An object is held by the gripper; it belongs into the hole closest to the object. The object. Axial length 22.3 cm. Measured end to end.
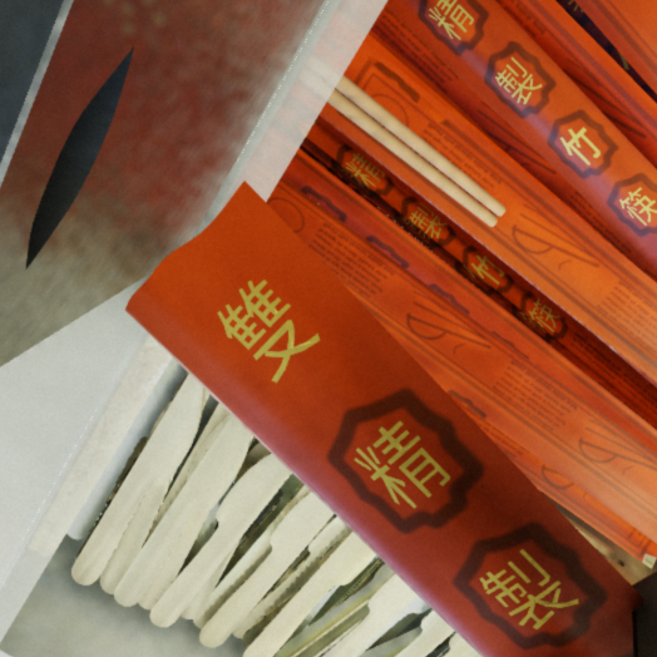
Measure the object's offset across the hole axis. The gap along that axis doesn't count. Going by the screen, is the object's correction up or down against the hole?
The correction is up on the screen.
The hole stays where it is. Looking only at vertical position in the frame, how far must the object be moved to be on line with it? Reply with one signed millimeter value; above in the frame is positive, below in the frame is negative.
+0.7 mm
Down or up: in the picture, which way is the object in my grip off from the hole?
down
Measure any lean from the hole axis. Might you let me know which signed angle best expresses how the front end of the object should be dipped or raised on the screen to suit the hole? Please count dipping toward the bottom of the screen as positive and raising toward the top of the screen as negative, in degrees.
+11.1°
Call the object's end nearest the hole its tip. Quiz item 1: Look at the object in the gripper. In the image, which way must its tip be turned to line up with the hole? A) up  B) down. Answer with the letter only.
B
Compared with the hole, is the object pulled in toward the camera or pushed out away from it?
Pushed out
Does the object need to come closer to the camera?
Yes.
